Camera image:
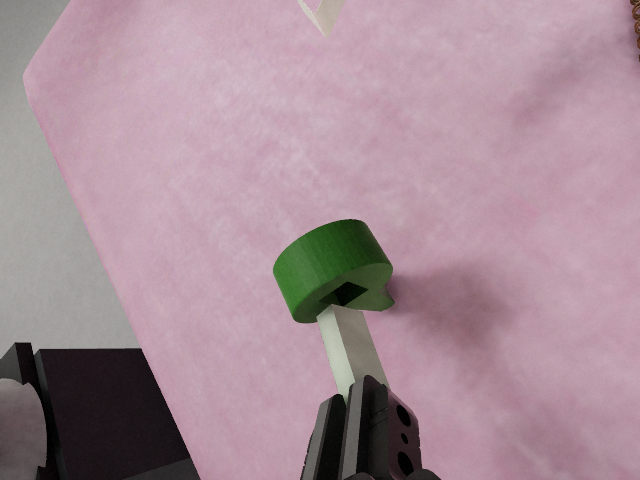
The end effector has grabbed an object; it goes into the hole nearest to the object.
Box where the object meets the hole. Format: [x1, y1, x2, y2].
[270, 230, 440, 400]
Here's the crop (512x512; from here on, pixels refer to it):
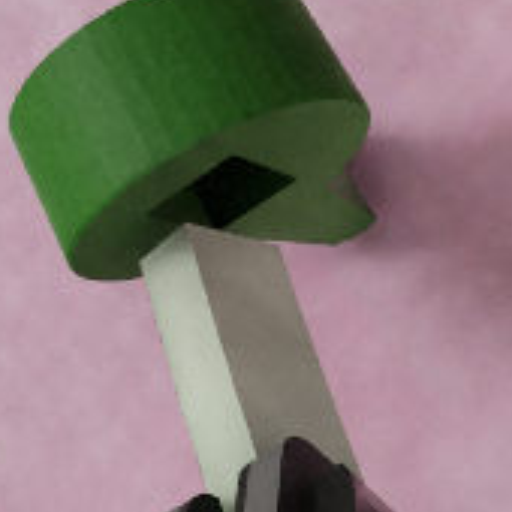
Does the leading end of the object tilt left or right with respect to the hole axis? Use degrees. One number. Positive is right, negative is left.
+6
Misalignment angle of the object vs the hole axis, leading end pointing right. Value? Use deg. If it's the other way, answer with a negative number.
+6
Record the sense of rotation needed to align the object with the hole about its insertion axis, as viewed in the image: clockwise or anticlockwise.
clockwise
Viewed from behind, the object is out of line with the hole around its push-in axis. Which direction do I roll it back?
Clockwise
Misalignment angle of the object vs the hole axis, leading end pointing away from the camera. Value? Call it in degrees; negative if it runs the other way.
+12
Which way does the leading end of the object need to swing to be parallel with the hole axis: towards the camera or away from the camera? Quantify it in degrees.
towards, 12 degrees
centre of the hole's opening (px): (224, 196)
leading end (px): (210, 253)
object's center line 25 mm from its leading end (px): (271, 420)
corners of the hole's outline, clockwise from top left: (141, 216), (233, 154), (298, 178), (216, 233)
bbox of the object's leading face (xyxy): [139, 222, 278, 281]
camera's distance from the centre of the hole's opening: 16.3 cm
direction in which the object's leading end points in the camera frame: [-0.28, -0.72, 0.63]
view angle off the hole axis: 72 degrees
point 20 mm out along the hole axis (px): (292, 325)
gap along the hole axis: 5.2 mm
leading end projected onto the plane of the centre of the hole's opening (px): (194, 221)
